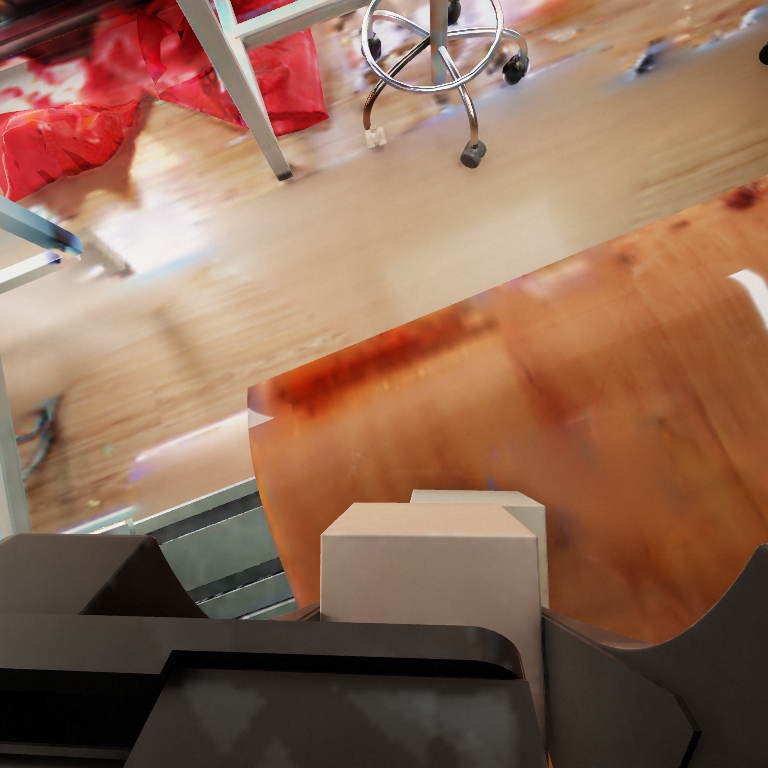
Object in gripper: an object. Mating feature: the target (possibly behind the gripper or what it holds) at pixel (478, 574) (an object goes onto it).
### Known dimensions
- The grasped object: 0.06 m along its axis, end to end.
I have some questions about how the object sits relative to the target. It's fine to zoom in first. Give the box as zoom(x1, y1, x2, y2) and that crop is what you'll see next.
zoom(240, 328, 680, 768)
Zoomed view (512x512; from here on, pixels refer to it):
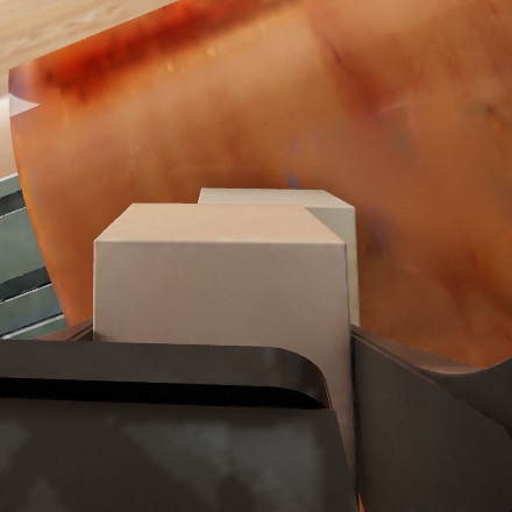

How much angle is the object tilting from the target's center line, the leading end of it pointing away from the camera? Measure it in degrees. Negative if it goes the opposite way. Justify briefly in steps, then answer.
If it were straight, the object would be seen about 16° from end-on
It's seen about 17° from end-on
Its back end leans 17 - 16 = 1° farther from the camera, so its leading end points closer to the camera
Answer: -1

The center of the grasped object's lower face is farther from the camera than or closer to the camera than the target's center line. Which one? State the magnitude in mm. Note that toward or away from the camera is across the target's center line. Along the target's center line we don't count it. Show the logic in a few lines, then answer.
Leading end at (217, 291), target at (277, 287)
Gap along the axis ≈ 17.2 mm
Pushed straight on, it lands at (217, 277)
Its miss has a component of 20.0 px closer to the camera
Scale that way ≈ 2.83 px/mm
Offset = 20.0 / 2.83 = 7.1 mm
Answer: Closer, 7.1 mm

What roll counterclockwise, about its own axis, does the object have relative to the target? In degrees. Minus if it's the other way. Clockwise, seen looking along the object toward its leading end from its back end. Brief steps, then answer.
Across its leading end, its midline runs from (132, 289) to (304, 293)
Matched to the target, that would run from (132, 288) to (304, 294)
So it's rolled about 1° counterclockwise
Answer: 1
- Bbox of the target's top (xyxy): [196, 203, 363, 377]
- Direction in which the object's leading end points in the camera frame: [0.08, 0.12, 0.99]
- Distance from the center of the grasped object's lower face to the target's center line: 22.3 mm
